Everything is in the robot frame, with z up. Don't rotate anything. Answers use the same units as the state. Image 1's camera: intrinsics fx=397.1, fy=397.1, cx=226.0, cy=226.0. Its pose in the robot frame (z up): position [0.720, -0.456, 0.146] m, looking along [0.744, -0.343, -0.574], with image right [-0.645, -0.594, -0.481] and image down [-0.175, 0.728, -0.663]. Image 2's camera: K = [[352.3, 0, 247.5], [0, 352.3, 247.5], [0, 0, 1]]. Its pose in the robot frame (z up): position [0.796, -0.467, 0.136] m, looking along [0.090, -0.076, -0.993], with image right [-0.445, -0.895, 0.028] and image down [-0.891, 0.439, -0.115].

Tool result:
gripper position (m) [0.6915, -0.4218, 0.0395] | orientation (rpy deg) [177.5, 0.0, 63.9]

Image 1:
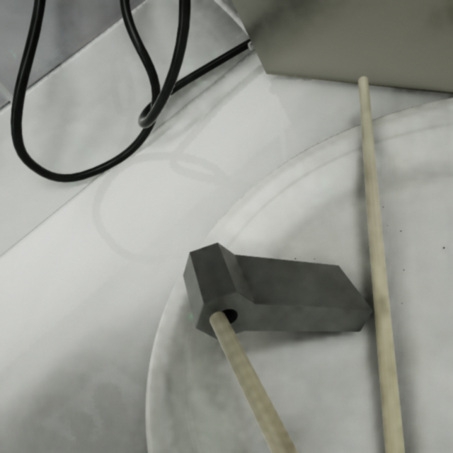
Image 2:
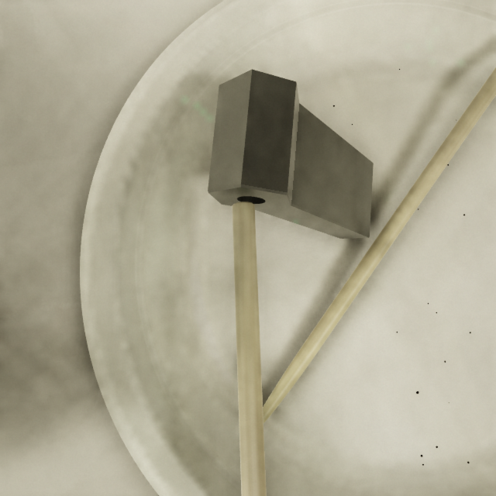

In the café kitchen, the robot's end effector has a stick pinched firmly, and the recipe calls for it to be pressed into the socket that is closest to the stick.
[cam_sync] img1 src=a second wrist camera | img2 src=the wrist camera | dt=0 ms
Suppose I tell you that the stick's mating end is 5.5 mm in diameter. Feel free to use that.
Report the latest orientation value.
[177.5, 0.0, 63.9]

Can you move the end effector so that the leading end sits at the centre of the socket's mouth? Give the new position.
[0.6925, -0.4247, 0.0346]

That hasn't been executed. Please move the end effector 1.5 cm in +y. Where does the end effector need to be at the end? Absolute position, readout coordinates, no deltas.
[0.6915, -0.4068, 0.0395]
